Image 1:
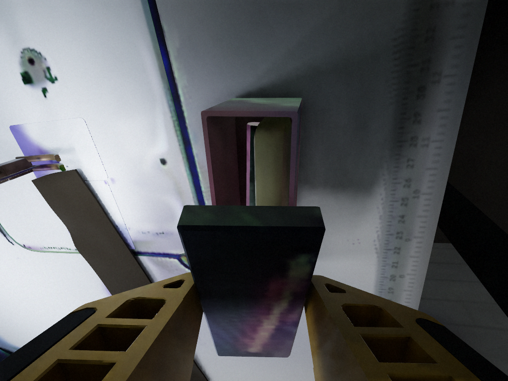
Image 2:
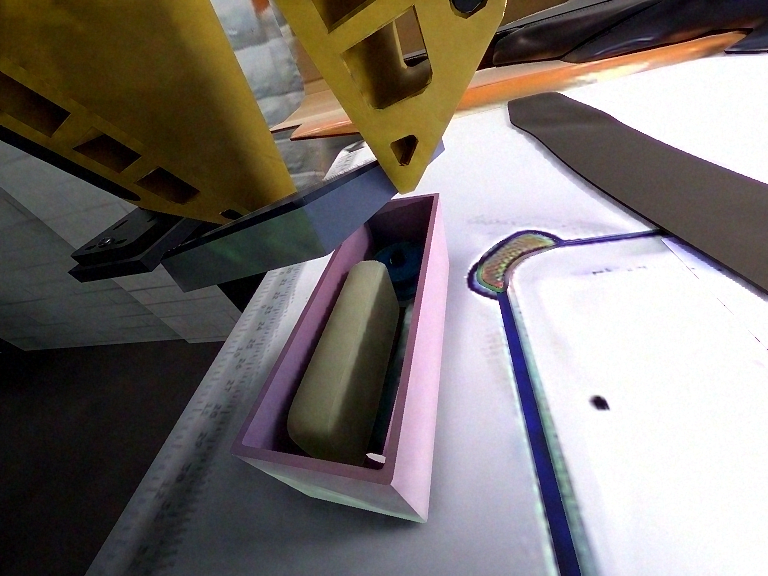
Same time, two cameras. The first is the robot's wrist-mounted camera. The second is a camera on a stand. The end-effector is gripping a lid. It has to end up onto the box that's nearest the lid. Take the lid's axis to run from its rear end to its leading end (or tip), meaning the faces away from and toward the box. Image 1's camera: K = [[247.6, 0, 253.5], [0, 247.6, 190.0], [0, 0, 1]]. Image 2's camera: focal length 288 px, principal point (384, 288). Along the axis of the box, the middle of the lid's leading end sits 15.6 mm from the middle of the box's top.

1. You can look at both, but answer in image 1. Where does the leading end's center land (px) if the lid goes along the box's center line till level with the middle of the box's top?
(260, 266)

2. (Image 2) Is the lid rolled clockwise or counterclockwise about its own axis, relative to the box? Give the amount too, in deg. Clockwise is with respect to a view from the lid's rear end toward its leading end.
3° clockwise

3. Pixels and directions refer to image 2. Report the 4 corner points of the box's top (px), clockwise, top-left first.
(358, 204), (438, 193), (389, 480), (229, 449)

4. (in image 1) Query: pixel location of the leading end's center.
(252, 294)

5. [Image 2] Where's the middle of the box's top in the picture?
(367, 280)

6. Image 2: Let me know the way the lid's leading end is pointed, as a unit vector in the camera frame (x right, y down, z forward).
[0.36, 0.84, 0.41]

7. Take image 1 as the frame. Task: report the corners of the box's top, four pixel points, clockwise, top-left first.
(202, 112), (297, 113), (288, 311), (224, 300)

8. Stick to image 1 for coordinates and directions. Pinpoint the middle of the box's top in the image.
(252, 229)

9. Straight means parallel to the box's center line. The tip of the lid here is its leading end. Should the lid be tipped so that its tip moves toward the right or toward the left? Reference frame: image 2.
Its tip should move toward the left.

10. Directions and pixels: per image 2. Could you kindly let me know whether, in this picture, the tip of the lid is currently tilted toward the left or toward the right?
The tip is tilted toward the right.

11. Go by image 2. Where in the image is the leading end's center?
(359, 196)

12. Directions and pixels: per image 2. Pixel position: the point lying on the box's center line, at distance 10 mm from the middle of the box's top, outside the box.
(356, 252)

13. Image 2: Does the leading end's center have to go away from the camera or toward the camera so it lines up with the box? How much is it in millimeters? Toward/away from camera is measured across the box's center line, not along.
19.2 mm toward

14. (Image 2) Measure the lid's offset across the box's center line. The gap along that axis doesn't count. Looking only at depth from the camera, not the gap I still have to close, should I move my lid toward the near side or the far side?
Toward the near side.

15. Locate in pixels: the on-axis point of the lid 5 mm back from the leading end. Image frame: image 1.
(252, 307)

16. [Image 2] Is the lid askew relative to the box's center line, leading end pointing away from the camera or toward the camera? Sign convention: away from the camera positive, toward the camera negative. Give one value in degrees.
-17

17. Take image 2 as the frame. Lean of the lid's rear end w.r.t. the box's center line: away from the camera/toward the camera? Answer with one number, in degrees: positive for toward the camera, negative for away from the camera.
-17

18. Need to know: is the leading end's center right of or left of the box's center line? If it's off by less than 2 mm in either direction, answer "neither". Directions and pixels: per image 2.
Right

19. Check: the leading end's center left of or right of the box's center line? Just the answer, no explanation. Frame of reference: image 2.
Right

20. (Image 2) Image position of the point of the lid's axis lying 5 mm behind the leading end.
(352, 180)

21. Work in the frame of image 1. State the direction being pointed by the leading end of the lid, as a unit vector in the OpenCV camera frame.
[0.02, -0.65, 0.76]

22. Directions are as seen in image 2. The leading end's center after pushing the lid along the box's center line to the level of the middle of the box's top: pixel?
(373, 239)

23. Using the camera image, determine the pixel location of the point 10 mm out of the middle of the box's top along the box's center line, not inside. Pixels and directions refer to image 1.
(246, 244)

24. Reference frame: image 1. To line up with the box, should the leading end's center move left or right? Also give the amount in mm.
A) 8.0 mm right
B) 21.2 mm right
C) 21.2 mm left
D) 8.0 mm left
D

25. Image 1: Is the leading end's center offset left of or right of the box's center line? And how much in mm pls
8.0 mm right

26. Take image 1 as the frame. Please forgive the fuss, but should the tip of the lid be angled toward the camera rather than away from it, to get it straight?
No

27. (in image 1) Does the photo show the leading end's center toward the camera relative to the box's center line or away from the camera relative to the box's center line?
Away

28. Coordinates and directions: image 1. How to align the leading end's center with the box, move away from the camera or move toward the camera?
Toward
